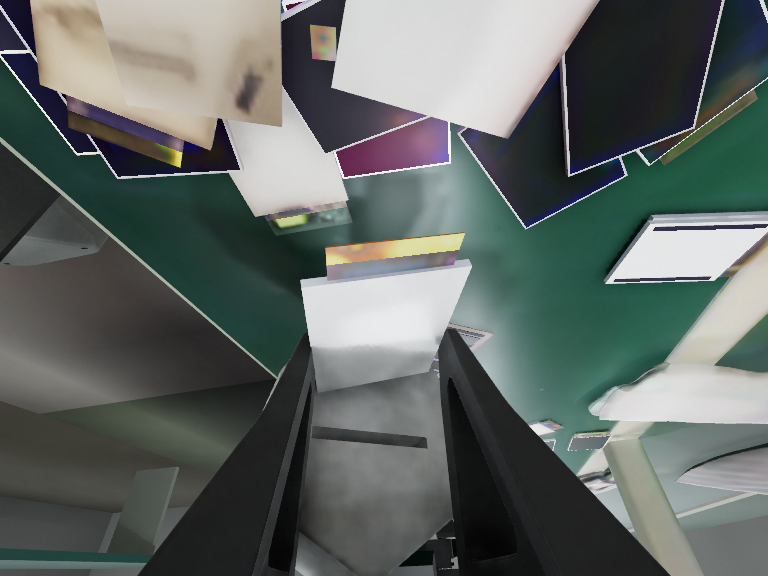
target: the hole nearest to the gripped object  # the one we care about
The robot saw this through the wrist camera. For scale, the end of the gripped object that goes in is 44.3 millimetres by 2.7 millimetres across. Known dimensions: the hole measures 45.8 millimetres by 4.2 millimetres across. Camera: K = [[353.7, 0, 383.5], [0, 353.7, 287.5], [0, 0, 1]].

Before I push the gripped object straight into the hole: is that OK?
No. Tilt the gripped object's tail end 18° right, pivoting on its leading end. Turn it 12° clockwise, as seen from its tail end. Move the gripped object 0.003 m right and 0.020 m toward the bottom of the picture. Then push it straight in.

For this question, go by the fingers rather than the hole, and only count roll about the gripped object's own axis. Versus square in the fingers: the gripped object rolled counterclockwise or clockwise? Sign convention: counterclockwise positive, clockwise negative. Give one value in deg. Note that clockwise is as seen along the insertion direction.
11
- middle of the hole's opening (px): [372, 437]
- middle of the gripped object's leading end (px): [374, 379]
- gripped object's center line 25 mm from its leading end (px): [379, 347]
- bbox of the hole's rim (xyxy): [311, 425, 427, 448]
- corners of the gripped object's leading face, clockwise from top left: [318, 386], [425, 366], [427, 372], [319, 392]
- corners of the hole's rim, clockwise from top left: [312, 425], [426, 437], [427, 448], [311, 438]
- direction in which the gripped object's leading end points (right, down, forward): [-0.09, 0.62, 0.78]
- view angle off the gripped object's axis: 25°
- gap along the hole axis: 0.007 m
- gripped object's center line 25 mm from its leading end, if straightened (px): [401, 349]
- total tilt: 18°
